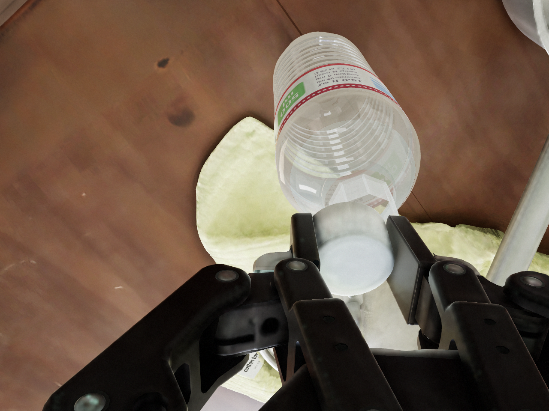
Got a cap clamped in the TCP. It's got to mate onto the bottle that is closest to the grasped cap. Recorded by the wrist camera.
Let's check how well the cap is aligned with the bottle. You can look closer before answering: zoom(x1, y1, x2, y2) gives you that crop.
zoom(230, 140, 420, 330)
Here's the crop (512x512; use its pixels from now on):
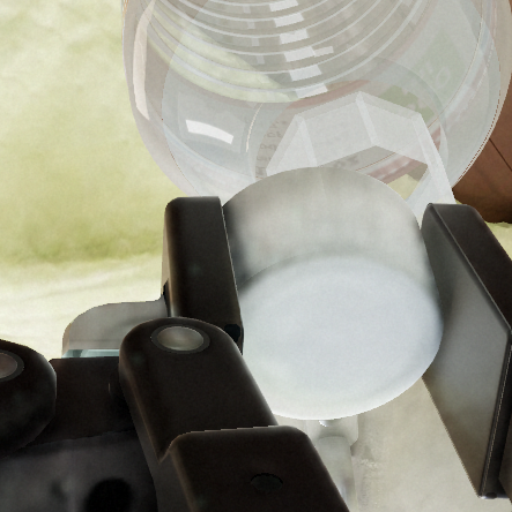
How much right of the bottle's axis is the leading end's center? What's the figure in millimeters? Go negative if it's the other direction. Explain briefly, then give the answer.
Leading end at (309, 256), bottle at (369, 215)
Gap along the axis ≈ 3.9 mm
Pushed straight on, it lands at (305, 240)
Its miss has a component of 68.3 px left
Scale that way ≈ 7.45 px/mm
Offset = 68.3 / 7.45 = 9.2 mm
=> -9.2
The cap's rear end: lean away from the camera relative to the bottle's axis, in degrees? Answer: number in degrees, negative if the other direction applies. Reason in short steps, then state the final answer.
If it were straight, the cap would be seen about 35° from end-on
It's seen about 40° from end-on
Its rear end leans 40 - 35 = 5° away from the camera, so its leading end points toward the camera
=> 5
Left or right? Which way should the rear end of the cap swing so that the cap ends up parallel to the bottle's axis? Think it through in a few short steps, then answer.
Leading end at (309, 256)
10 mm back along its center line: (319, 305)
If it were straight, that would be at (320, 300)
The difference has a component of 2.1 px left
At about 7.9 px/mm, that's 2.1 / 7.9 = 0.3 mm
Its rear end leans asin(0.3 / 10) = 2° that way, so its leading end points right
=> Right
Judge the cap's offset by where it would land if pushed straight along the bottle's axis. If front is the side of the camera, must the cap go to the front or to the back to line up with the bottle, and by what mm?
To the front, 1.2 mm.
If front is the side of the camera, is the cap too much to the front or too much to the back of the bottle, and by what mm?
Too much to the back, 1.2 mm.
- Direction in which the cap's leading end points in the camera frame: [-0.01, -0.58, 0.81]
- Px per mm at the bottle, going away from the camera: 6.1
